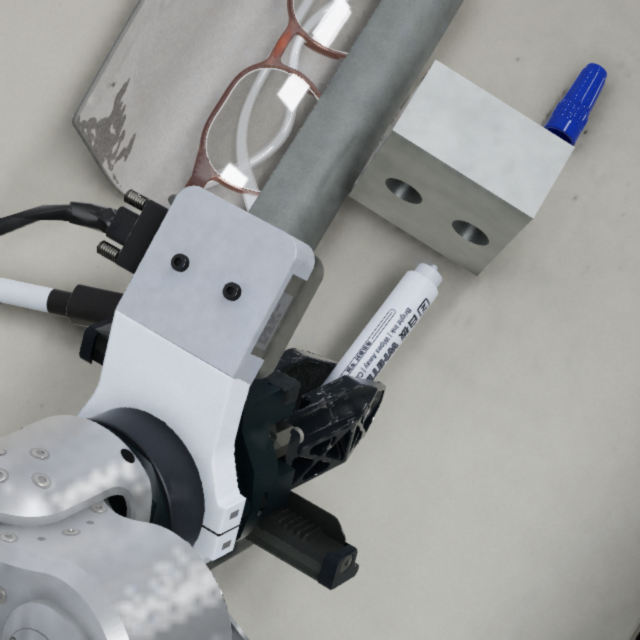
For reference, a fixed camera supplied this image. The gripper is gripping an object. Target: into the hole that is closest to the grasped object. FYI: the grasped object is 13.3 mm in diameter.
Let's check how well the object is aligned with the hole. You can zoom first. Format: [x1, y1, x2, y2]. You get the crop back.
[340, 110, 640, 410]
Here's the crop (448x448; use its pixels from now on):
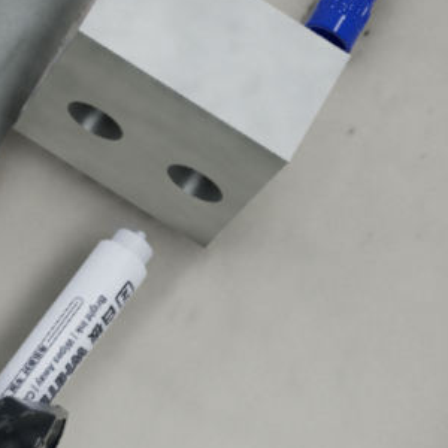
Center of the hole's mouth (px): (194, 183)
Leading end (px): (143, 232)
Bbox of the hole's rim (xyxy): [167, 164, 222, 202]
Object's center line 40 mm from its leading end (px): (45, 362)
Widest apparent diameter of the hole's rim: 62 px
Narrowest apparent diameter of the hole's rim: 24 px
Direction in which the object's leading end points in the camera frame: [0.58, -0.76, 0.31]
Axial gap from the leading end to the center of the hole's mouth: 19.8 mm
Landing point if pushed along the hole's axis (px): (183, 164)
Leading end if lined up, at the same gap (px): (155, 250)
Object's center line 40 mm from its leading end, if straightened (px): (60, 371)
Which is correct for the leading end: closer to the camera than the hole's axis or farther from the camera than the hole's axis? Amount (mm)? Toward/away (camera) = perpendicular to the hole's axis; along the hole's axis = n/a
Closer, 6.3 mm
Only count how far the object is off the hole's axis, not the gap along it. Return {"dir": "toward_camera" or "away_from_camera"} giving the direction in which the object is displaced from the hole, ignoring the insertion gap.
{"dir": "toward_camera"}
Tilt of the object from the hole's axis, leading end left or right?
Right
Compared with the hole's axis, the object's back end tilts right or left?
Left
